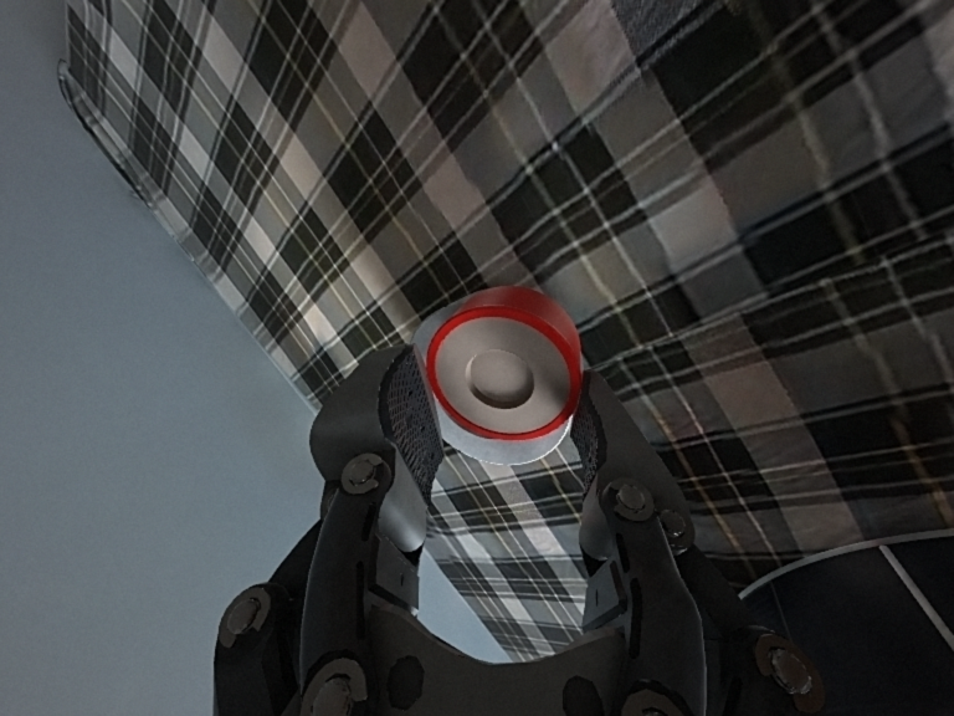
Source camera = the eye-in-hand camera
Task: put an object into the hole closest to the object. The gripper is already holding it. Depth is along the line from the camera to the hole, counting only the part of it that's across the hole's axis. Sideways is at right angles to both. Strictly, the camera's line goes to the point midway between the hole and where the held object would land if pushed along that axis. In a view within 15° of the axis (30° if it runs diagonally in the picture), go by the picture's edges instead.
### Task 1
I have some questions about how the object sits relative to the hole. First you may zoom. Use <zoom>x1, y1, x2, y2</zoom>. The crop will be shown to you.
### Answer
<zoom>360, 90, 810, 540</zoom>
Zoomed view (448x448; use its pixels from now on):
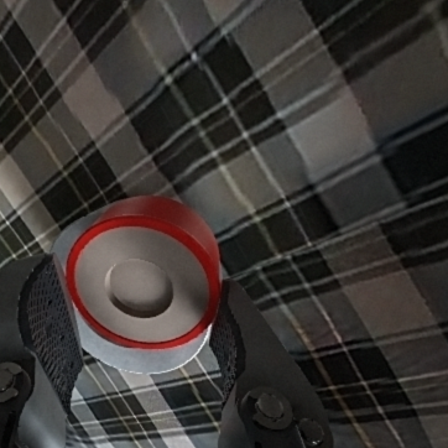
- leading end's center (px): [151, 257]
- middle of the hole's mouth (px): [119, 301]
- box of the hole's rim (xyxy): [71, 249, 173, 348]
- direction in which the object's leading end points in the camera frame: [0.28, -0.48, 0.83]
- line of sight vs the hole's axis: 39°
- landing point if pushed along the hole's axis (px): [154, 253]
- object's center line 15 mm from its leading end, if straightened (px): [137, 272]
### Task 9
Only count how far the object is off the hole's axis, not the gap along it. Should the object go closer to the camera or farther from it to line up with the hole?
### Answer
Farther
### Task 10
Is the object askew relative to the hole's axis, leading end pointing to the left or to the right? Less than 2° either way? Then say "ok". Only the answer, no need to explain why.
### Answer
left
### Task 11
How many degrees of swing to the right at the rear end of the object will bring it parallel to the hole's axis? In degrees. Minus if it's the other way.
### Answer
-10
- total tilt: 10°
